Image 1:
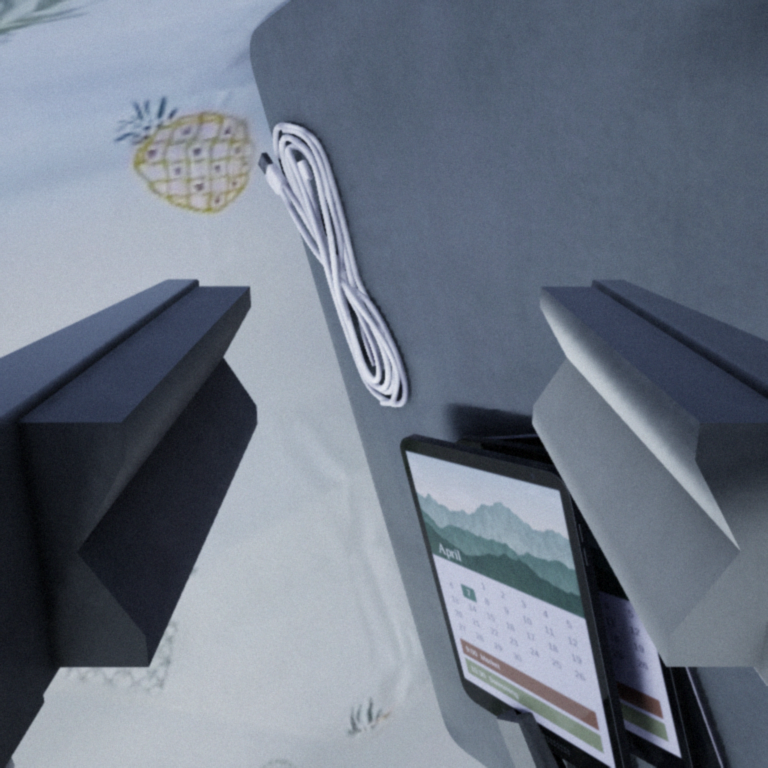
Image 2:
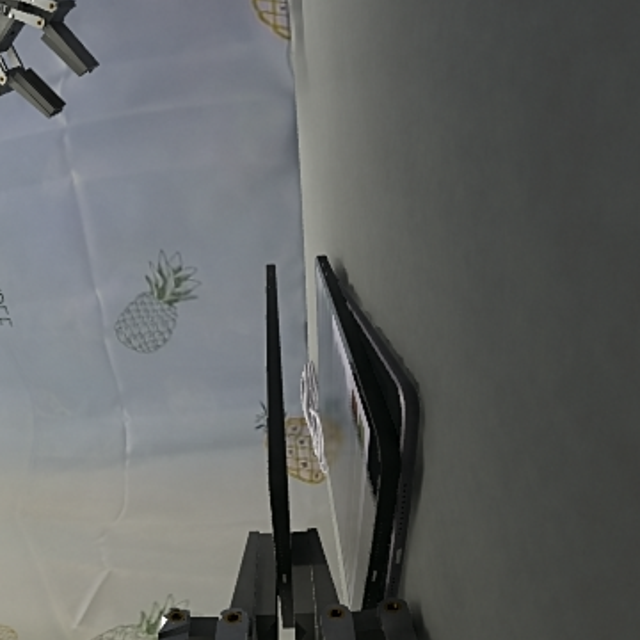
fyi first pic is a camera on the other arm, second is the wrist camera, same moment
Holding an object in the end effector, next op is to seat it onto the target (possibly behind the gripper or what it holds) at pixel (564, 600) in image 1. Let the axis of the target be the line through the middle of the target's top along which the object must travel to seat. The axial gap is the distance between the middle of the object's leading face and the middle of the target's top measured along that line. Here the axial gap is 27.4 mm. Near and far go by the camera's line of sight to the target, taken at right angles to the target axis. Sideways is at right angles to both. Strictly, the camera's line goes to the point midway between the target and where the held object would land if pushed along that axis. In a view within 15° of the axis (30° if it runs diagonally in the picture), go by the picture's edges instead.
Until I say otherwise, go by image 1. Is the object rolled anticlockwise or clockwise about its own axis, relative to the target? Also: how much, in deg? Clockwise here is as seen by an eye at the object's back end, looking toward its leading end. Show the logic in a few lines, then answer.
Across its leading end, its midline runs from (478, 447) to (545, 736)
Matched to the target, that would run from (472, 446) to (550, 740)
So it's rolled about 3° clockwise
Answer: 3° clockwise

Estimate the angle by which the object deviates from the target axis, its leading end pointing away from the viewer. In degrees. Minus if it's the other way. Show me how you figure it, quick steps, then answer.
If it were straight, the object would be seen about 59° from end-on
It's seen about 59° from end-on
Its back end leans 59 - 59 = 0°
Answer: 0

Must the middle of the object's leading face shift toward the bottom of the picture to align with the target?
Yes

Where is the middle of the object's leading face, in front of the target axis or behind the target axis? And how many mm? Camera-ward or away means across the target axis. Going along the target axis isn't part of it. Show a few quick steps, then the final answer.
Image 1: leading end at (513, 601), target at (564, 600)
Image 2: leading end at (285, 429), target at (335, 424)
Let g be the gap along the axis, d the offset away from image 1's camera, and s the offset downward in image 1
s ≈ -16.5 mm
In image 1 it looks 23.1 mm out along the axis: 0.83 g + 0.55 d + 0.01 s = 23.1
In image 2 it looks 0.6 mm across the axis (down is positive): 1.0 d + 0.01 s = 0.6
Solving: g = 27.5 mm, d = 0.8 mm
Answer: 0.8 mm behind
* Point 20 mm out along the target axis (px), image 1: (541, 618)
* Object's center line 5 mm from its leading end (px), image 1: (507, 605)
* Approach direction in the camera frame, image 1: [0.78, -0.36, 0.50]
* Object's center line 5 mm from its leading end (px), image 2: (276, 430)
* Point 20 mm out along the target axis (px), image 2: (298, 427)
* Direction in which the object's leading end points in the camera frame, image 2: [1.00, -0.06, -0.03]
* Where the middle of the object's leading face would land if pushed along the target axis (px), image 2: (332, 425)
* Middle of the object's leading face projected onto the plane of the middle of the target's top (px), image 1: (546, 577)
